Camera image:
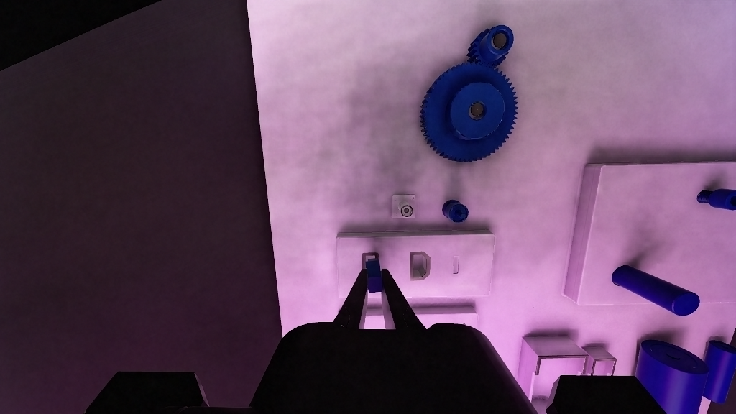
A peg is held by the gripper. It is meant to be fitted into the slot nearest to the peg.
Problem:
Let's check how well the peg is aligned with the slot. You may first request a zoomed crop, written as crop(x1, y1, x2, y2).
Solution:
crop(330, 240, 430, 340)
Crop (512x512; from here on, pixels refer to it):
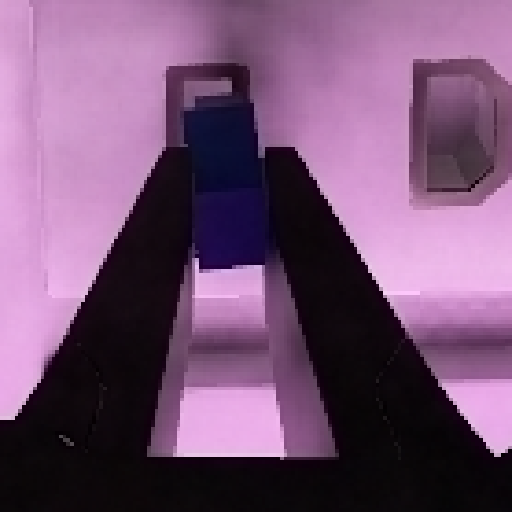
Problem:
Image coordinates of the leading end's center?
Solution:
(224, 157)
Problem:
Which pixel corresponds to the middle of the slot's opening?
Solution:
(208, 141)
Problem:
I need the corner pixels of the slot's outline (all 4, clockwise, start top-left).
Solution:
(181, 79), (233, 78), (234, 201), (184, 202)
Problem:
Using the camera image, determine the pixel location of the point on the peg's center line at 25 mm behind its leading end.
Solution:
(230, 227)
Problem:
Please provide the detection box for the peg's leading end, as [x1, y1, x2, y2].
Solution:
[193, 91, 255, 222]
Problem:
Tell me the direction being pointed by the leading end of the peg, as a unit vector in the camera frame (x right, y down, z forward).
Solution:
[-0.01, -0.08, 1.00]
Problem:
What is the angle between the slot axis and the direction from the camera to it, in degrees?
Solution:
26 degrees
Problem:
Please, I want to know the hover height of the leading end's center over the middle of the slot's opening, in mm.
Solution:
5.7 mm
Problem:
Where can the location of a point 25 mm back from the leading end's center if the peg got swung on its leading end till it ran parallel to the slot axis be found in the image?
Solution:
(230, 252)
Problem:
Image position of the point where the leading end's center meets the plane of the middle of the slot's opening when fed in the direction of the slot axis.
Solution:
(223, 139)
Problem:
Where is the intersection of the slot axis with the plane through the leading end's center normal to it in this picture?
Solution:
(209, 159)
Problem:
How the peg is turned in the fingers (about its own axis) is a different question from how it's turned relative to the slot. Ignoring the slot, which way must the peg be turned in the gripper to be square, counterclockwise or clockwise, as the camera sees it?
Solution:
It must be turned clockwise in the gripper.
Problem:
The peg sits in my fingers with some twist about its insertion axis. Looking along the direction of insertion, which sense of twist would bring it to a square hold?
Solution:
Clockwise
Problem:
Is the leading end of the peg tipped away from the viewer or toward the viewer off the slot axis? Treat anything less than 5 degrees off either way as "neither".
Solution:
Away
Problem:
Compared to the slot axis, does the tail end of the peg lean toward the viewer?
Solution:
Yes
